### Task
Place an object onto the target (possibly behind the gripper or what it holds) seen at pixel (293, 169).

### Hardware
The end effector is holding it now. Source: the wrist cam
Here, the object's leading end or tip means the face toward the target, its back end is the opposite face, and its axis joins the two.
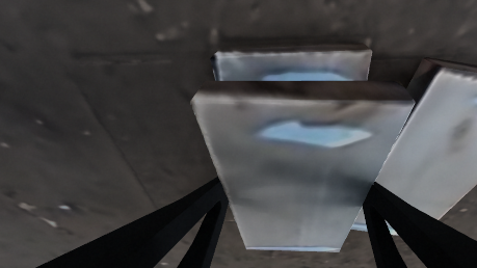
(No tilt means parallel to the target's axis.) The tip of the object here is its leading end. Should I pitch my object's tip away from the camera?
Yes.

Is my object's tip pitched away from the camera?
No.

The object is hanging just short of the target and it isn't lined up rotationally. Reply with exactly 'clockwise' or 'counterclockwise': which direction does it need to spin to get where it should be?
counterclockwise

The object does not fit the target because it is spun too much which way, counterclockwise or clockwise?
clockwise
